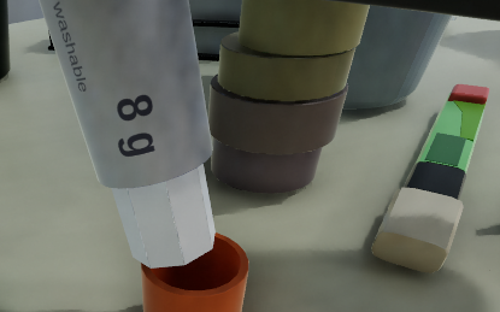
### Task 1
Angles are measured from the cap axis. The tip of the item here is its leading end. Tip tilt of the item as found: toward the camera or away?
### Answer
As found, the tip is tilted 6° toward the camera.

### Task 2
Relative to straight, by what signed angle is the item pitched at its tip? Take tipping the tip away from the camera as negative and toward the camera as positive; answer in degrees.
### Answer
+6°

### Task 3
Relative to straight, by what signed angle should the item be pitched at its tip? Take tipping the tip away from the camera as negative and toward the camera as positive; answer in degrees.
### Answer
-6°

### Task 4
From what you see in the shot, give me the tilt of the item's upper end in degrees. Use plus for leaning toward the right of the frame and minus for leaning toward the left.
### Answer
-13°

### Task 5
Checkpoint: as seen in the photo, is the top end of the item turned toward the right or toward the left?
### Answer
left

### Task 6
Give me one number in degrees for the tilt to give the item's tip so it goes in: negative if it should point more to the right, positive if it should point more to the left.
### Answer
+13°

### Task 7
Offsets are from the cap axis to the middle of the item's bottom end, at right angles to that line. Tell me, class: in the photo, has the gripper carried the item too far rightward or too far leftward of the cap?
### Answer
It has carried it too far leftward.
